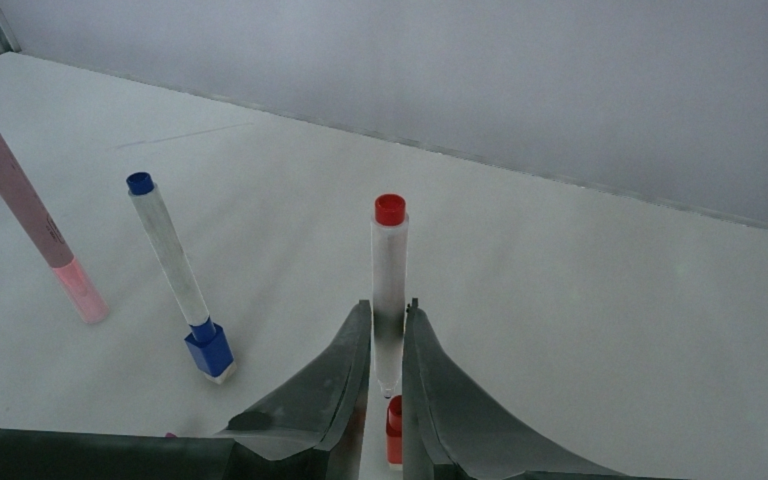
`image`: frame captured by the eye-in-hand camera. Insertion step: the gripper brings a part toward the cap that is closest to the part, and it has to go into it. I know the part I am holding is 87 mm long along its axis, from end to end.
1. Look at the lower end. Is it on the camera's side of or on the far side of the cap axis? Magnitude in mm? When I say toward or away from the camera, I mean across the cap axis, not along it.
Far side, 2.1 mm
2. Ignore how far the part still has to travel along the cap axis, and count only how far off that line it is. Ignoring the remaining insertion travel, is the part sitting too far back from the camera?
Yes.
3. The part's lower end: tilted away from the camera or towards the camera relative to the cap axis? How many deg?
0°
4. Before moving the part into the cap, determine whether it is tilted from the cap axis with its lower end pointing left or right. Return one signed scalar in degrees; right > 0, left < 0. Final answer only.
-1
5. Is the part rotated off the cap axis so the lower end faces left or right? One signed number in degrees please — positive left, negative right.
+1
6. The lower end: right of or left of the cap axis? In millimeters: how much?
Left, 4.8 mm
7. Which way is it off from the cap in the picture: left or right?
Left
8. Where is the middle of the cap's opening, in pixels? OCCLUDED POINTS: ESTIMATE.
[401, 405]
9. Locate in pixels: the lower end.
[387, 396]
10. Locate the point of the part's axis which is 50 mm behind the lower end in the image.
[388, 303]
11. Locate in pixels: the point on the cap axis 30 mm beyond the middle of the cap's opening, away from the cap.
[402, 356]
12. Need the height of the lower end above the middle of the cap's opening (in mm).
2.5 mm
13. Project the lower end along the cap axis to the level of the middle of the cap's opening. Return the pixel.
[388, 400]
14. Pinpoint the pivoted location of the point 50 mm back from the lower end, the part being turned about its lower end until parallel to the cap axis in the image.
[386, 304]
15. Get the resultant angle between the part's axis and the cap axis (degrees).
1°
